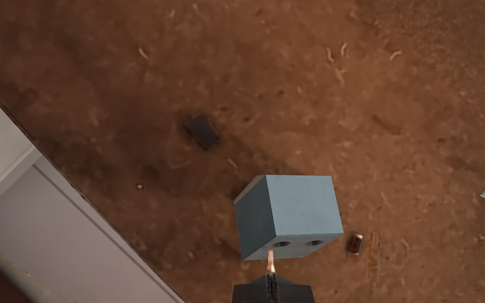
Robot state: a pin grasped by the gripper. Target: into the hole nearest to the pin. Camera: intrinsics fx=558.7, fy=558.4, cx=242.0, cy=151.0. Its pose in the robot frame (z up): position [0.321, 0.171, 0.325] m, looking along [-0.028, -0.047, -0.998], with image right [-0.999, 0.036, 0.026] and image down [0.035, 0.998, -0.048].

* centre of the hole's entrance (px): (280, 244)
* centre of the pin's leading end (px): (270, 250)
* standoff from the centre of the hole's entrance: 2.7 mm
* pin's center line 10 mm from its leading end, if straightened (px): (274, 273)
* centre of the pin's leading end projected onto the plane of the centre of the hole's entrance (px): (269, 244)
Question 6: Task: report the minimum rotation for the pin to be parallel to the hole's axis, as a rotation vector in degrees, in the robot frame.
[0, -3, 9]
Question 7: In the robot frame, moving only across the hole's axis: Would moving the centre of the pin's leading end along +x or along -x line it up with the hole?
-x
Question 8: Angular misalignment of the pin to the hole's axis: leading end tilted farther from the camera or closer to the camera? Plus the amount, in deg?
1° farther
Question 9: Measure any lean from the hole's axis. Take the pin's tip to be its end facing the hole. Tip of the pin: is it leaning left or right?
Right.
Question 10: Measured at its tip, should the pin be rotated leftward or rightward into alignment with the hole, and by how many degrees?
Leftward, 9°
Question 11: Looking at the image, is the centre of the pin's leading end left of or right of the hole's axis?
left
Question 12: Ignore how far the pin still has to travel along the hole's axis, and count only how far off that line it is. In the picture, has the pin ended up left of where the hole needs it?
Yes
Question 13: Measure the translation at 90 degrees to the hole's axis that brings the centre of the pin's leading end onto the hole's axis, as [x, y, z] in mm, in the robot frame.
[-4.9, 0.5, -2.5]
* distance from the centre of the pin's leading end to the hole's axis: 5.5 mm
